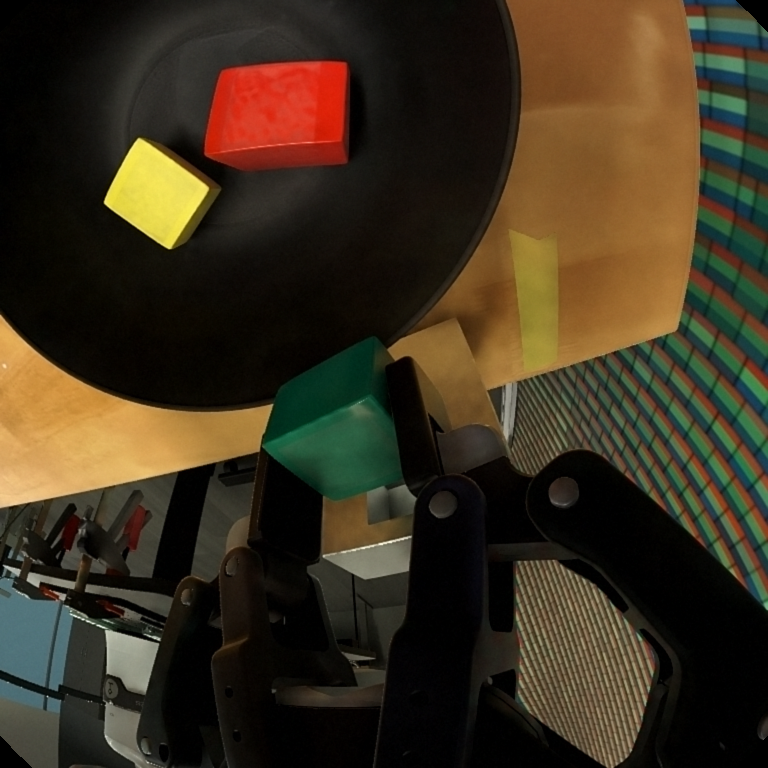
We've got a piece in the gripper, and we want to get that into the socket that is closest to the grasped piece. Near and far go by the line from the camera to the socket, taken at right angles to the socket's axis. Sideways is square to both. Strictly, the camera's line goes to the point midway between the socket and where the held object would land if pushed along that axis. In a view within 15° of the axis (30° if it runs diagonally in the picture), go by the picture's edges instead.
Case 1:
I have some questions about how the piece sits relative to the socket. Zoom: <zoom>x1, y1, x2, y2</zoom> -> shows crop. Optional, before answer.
<zoom>280, 350, 540, 610</zoom>
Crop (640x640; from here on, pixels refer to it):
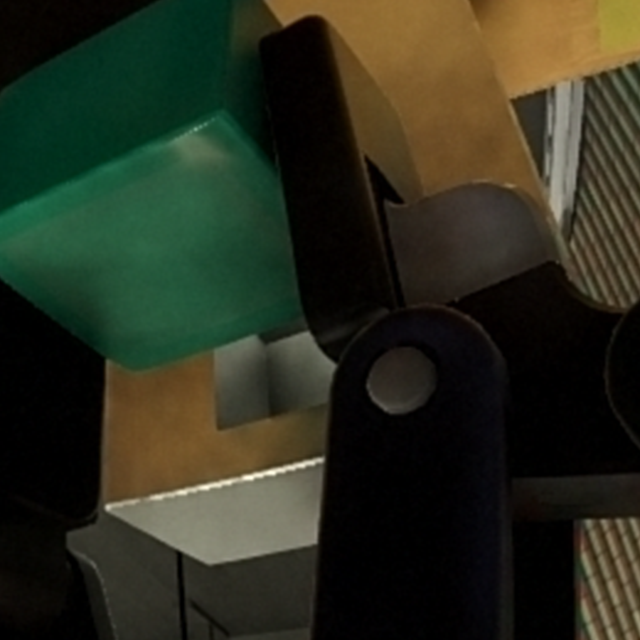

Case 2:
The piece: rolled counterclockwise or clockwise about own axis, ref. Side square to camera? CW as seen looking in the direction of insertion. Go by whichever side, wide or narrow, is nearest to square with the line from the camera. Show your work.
Across its leading end, its midline runs from (140, 309) to (382, 213)
Square to the camera, that would run from (153, 359) to (355, 169)
So it's rolled about 30° clockwise
Answer: clockwise

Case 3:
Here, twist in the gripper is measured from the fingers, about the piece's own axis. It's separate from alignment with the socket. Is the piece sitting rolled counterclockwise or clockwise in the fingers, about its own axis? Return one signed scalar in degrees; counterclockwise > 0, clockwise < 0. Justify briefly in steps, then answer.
Across its leading end, its midline runs from (140, 309) to (382, 213)
Square in the fingers, that would run from (140, 311) to (382, 211)
So it's rolled about 1° clockwise
Answer: -1

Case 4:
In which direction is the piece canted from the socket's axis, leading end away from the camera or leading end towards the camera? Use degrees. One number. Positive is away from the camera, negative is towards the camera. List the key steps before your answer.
Leading end at (255, 265)
30 mm back along its center line: (114, 113)
If it were straight, that would be at (136, 115)
The difference has a component of 16.7 px away from the camera
At about 5.64 px/mm, that's 16.7 / 5.64 = 3.0 mm
Its back end leans asin(3.0 / 30) = 6° that way, so its leading end points towards the camera
Answer: -6

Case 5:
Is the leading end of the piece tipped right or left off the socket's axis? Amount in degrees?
4° right

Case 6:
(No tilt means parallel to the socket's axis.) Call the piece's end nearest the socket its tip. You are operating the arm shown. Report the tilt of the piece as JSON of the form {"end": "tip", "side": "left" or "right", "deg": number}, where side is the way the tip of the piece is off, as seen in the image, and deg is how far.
{"end": "tip", "side": "right", "deg": 4}
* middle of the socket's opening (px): (330, 319)
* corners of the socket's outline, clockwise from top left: (208, 285), (436, 209), (475, 357), (216, 431)
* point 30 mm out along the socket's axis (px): (239, 199)
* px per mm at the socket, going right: 7.2
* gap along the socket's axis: 17.1 mm
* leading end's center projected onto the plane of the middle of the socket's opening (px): (305, 326)
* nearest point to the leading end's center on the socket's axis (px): (283, 257)
